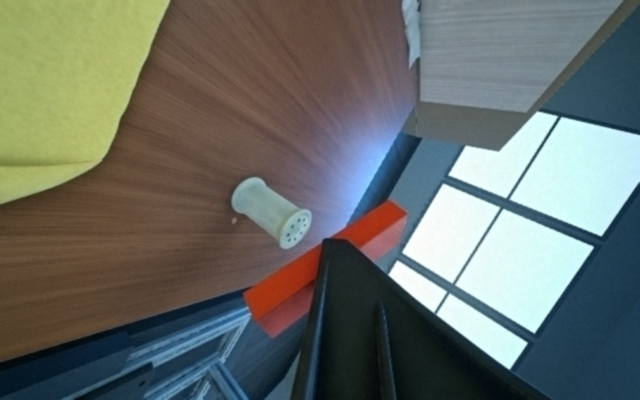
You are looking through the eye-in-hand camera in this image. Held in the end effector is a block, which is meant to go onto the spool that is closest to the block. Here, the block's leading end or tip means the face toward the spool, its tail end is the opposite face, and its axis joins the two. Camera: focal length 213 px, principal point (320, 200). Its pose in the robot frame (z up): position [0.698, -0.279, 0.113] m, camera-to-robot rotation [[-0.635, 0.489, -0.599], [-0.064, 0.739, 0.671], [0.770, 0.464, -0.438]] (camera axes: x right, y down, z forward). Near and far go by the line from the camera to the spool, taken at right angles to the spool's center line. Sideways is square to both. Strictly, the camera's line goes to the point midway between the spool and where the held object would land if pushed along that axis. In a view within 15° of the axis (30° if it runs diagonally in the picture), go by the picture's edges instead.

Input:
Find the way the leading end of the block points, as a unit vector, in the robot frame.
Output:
[-0.28, 0.04, -0.96]
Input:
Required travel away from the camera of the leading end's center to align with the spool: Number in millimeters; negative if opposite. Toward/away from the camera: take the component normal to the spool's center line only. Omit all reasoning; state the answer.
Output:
+11.3
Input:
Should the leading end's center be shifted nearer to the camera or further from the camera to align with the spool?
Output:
Further
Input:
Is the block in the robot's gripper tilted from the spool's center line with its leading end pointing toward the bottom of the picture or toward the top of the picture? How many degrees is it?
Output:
13 degrees up
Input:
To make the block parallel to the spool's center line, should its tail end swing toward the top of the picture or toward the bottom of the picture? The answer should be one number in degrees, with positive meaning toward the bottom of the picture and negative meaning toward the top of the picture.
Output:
-13
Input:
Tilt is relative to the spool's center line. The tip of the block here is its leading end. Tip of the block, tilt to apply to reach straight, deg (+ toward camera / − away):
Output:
10°
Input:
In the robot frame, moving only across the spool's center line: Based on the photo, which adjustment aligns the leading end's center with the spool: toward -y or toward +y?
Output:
+y
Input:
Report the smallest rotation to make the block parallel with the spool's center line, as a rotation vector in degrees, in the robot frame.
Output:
[-2, -16, 0]
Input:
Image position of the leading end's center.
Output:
(328, 253)
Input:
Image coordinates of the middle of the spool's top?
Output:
(297, 230)
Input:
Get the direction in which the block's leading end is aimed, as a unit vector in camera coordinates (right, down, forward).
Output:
[-0.56, -0.55, 0.61]
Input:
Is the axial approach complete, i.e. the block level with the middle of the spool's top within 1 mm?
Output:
No
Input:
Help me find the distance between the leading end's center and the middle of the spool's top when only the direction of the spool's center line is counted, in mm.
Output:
29.1
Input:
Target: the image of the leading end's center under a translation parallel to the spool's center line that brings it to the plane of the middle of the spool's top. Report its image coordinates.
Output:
(289, 225)
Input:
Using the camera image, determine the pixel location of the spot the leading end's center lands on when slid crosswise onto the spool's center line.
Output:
(333, 256)
